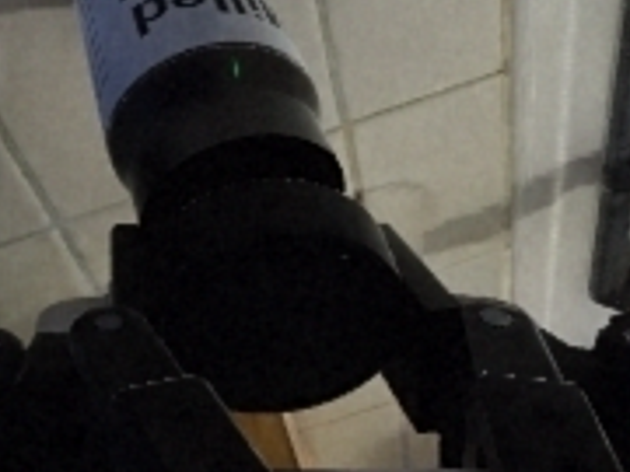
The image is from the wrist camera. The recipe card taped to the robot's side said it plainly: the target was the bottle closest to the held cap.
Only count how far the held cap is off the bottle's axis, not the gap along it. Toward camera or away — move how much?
5.1 mm toward the camera.

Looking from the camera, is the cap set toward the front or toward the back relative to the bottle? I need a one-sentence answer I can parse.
It is set toward the back.

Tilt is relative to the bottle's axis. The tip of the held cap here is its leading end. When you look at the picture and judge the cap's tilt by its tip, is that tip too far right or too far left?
The tip is too far right.

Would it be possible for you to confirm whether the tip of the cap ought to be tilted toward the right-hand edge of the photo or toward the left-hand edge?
It ought to be tilted toward the left-hand edge.

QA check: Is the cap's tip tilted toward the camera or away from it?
The tip is tilted 11° away from the camera.

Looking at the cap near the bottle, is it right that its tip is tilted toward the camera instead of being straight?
No
